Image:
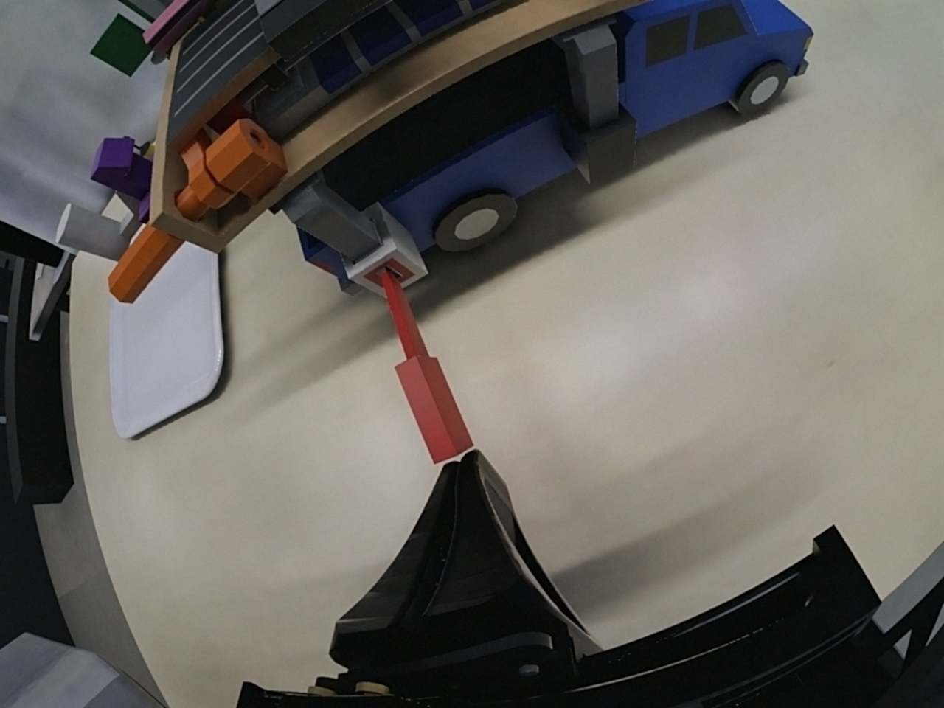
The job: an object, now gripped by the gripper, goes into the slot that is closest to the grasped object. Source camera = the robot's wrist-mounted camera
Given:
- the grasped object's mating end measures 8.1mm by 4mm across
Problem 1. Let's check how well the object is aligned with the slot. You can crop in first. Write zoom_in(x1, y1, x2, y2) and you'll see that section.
zoom_in(320, 250, 430, 360)
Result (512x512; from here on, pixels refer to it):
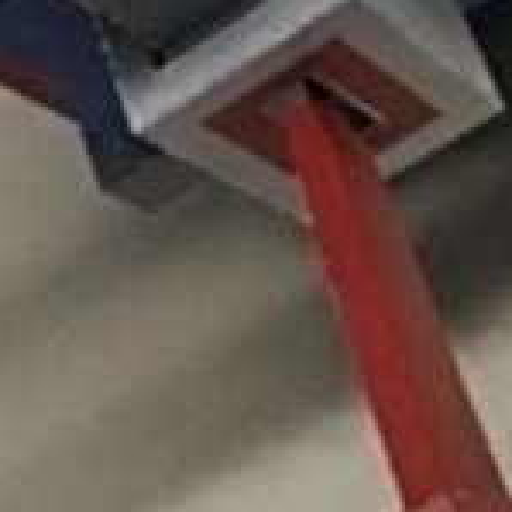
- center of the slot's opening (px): (326, 117)
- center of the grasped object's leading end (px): (313, 109)
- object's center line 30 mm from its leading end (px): (443, 438)
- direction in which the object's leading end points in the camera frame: [-0.39, -0.91, 0.16]
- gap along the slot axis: 2.4 mm
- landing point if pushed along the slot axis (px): (304, 86)

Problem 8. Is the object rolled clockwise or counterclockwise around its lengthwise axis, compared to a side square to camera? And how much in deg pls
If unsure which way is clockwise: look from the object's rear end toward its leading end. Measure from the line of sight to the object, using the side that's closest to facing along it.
counterclockwise, 22°

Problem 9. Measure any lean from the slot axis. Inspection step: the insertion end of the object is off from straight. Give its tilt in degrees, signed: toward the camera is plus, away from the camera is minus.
5°

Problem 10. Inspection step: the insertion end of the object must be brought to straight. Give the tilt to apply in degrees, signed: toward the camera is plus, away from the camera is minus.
-5°

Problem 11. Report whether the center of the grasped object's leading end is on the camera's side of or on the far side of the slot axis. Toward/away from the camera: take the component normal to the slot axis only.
camera's side
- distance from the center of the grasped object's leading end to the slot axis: 6.5 mm
